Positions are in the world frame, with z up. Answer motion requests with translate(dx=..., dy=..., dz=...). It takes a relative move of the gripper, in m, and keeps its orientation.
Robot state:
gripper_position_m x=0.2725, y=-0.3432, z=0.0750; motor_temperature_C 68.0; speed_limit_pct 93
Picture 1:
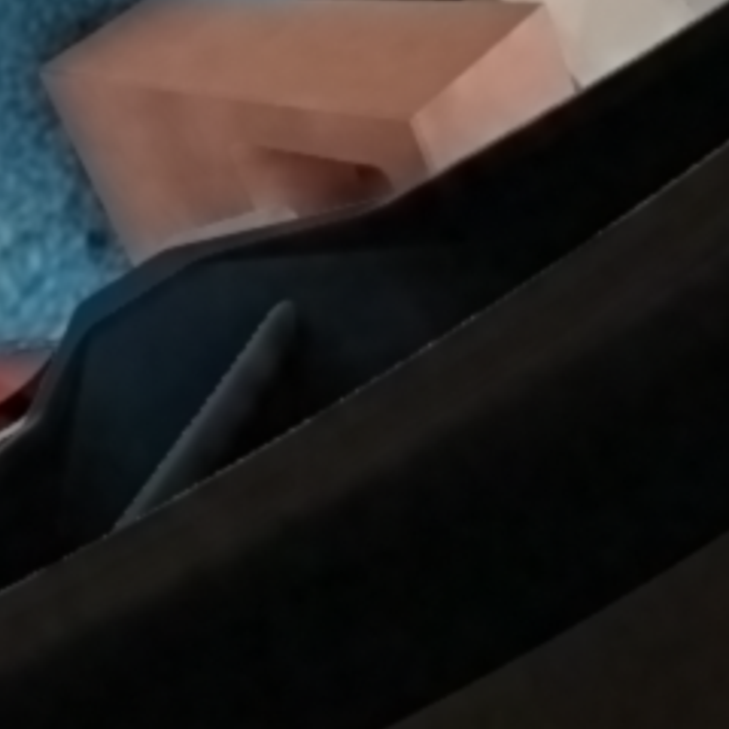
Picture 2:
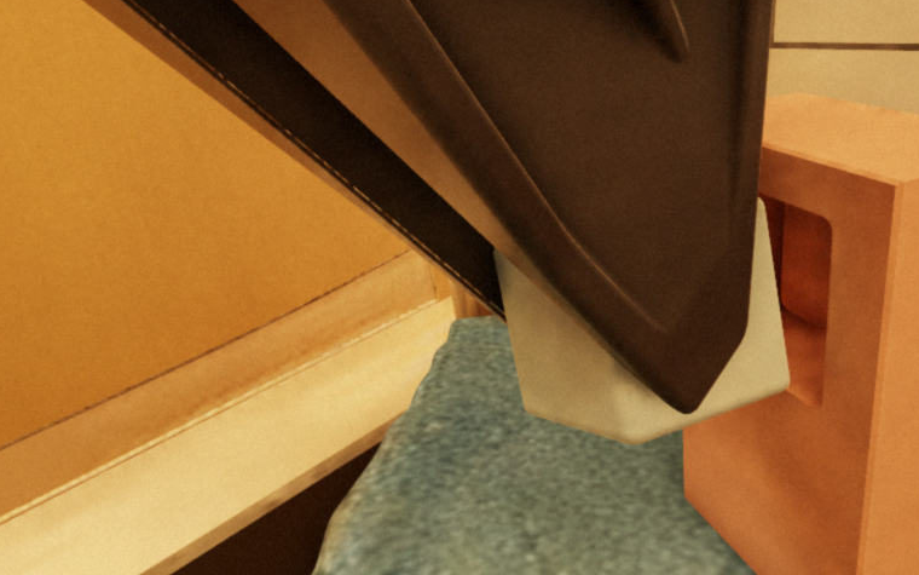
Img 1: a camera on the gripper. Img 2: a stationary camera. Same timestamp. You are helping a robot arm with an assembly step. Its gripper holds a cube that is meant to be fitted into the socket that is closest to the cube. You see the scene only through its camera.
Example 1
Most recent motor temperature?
68.0 C

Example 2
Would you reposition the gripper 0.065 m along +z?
translate(dx=0.0000, dy=0.0000, dz=0.0650)
